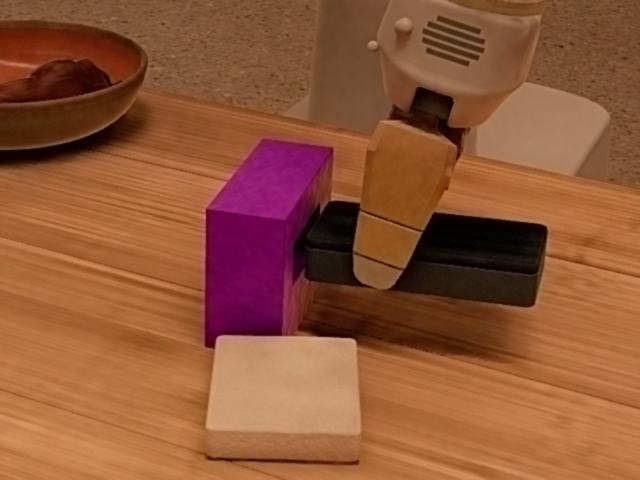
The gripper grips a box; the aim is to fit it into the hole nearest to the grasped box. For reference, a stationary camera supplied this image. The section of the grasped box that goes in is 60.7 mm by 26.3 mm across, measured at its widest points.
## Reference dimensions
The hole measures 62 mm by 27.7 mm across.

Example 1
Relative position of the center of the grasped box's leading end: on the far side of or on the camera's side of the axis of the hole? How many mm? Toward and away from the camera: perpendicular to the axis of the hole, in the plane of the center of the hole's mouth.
Hard to tell from this view: probably between 4.0 mm to the camera's side and 8.0 mm to the far side. I'd look again from closer, or from another side.

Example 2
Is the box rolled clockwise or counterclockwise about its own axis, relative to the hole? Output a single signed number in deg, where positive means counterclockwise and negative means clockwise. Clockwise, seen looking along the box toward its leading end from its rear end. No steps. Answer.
-1

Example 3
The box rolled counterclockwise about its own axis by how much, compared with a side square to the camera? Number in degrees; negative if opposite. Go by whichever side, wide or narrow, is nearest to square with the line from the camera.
24
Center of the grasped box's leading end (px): (315, 238)
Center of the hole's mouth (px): (306, 243)
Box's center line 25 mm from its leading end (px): (357, 243)
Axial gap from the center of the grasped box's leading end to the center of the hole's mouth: 4.6 mm
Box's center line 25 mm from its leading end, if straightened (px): (357, 244)
